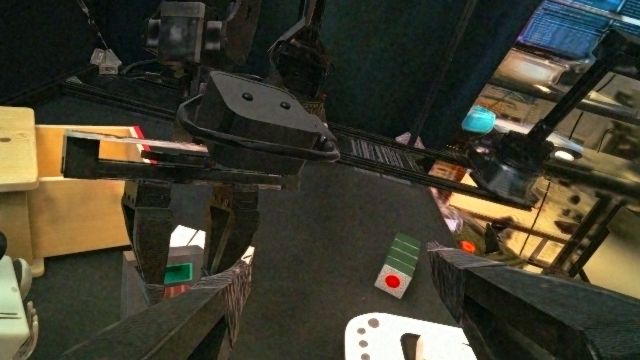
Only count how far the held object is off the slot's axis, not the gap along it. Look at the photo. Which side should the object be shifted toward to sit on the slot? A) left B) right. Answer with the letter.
B

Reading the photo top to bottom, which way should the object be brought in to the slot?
Toward the top
